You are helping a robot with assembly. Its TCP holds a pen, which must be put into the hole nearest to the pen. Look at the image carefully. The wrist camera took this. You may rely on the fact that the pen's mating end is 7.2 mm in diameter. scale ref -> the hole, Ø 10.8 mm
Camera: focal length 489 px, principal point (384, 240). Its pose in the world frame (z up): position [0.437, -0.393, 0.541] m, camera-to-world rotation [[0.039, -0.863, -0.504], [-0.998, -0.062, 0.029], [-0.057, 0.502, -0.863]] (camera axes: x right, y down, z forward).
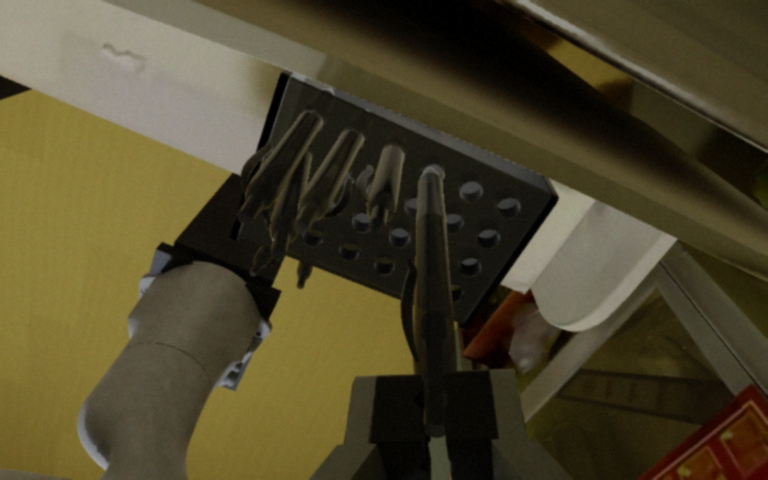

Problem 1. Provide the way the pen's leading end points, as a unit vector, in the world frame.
[-0.02, -0.02, -1.00]
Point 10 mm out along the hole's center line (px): (433, 183)
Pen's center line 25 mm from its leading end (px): (430, 192)

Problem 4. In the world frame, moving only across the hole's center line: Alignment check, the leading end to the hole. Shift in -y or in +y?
-y

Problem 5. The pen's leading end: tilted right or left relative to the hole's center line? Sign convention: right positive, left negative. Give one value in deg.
1
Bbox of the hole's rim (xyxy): [421, 164, 444, 185]

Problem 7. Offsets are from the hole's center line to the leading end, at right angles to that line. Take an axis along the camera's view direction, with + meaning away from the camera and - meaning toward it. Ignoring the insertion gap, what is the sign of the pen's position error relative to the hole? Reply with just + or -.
-
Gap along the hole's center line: 8 mm

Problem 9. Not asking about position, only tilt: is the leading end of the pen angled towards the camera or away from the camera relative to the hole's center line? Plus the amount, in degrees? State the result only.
1° away
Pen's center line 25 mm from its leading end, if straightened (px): (431, 193)

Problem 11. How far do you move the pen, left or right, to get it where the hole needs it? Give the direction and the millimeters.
1 mm right

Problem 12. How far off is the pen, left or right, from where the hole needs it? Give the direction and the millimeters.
1 mm left
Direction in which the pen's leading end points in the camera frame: [0.07, -0.49, 0.87]
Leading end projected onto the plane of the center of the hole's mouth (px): (429, 163)
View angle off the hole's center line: 23°
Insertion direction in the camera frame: [0.06, -0.50, 0.86]

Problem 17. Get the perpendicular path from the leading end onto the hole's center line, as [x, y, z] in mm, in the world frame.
[-5.8, -2.1, 0.0]

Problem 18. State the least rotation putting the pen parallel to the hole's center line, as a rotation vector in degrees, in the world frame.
[1, -1, 0]
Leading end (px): (429, 170)
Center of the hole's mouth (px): (433, 175)
